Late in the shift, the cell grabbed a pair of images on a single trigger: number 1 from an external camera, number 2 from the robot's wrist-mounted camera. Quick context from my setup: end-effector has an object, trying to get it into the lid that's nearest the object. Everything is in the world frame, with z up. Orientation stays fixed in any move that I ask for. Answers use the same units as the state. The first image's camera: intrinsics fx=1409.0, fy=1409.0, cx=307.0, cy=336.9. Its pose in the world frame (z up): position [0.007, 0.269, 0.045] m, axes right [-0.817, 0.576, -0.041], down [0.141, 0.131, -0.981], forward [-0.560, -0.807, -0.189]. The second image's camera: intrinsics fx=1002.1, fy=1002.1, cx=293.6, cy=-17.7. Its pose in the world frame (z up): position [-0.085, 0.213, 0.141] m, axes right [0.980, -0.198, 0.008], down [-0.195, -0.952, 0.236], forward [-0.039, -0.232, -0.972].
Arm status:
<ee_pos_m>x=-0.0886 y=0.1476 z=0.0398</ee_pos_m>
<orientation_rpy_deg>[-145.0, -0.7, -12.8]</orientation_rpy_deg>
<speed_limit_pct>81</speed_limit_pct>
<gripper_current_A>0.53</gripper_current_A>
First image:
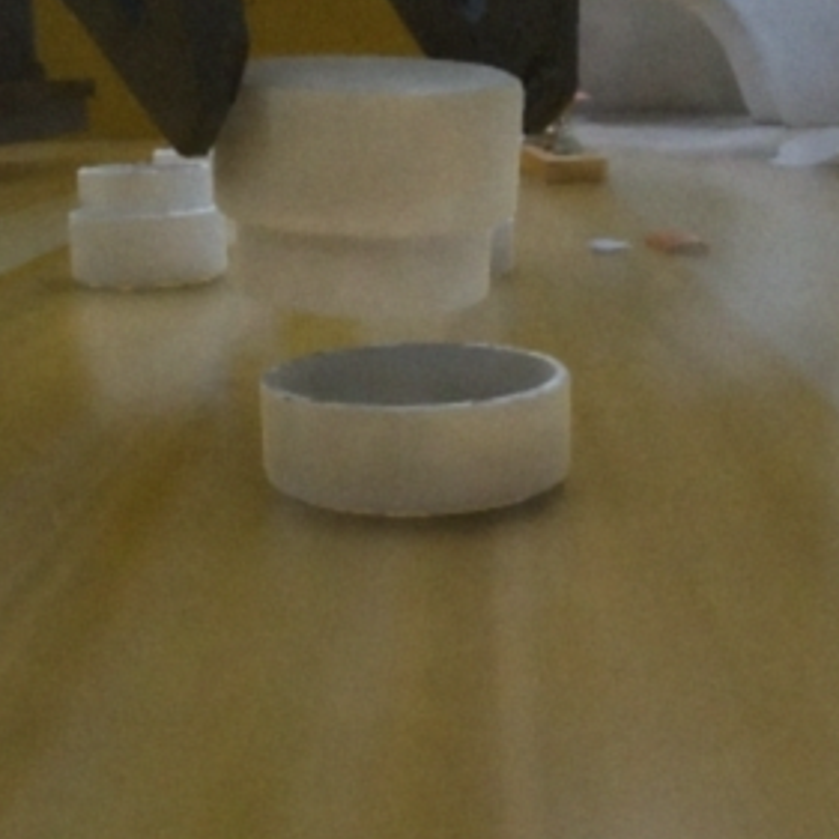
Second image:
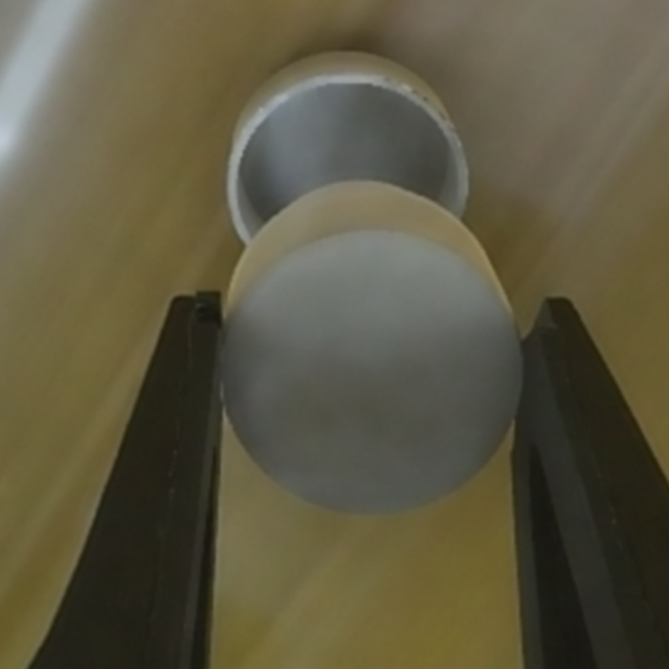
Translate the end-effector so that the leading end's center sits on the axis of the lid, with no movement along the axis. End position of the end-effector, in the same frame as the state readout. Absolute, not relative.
x=-0.0878 y=0.1576 z=0.0398
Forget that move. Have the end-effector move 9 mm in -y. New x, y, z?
x=-0.0886 y=0.1386 z=0.0398
